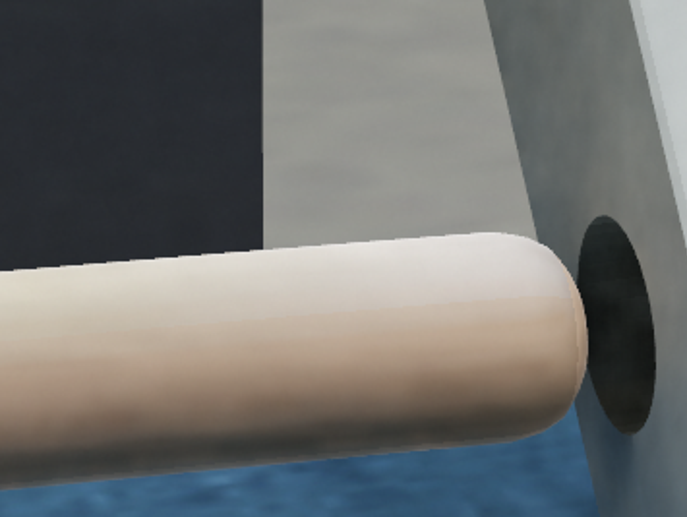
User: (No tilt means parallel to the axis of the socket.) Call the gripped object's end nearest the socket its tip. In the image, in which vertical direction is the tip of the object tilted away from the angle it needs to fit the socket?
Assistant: Down
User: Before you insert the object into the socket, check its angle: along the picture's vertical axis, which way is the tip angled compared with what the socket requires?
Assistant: Down
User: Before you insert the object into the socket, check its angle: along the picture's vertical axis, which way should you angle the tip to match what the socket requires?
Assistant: Up
